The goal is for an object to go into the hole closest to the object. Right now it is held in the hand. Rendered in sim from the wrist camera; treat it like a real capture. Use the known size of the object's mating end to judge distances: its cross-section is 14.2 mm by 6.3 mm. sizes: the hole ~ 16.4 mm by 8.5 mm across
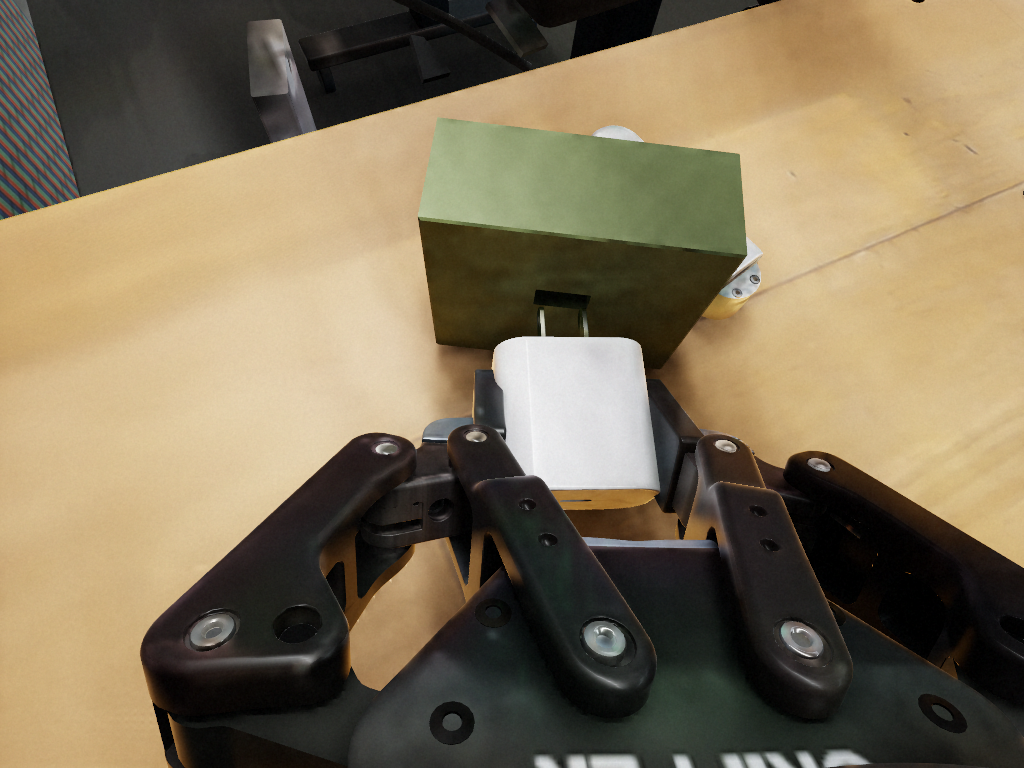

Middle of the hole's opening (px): [561, 300]
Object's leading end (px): [560, 309]
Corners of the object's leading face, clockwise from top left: [539, 304], [586, 305], [581, 315], [536, 314]
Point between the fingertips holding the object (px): [563, 402]
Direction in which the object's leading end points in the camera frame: [-0.03, -0.92, 0.39]
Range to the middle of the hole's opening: 17.1 cm
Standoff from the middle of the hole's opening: 1.5 mm
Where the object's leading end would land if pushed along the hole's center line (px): [561, 305]
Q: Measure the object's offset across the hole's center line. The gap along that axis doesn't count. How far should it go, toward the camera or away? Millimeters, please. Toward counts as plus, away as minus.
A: +3.2 mm
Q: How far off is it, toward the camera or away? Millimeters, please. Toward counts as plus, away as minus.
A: -3.2 mm
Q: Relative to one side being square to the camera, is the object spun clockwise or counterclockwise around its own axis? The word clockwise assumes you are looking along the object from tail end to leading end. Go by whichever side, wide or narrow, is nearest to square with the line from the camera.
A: Clockwise
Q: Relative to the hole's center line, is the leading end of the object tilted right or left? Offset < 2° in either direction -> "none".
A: Left
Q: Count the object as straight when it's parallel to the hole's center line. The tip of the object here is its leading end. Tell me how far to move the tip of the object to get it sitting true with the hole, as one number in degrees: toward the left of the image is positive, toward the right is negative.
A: -7°
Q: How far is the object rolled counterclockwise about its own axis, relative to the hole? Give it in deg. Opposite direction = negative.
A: -1
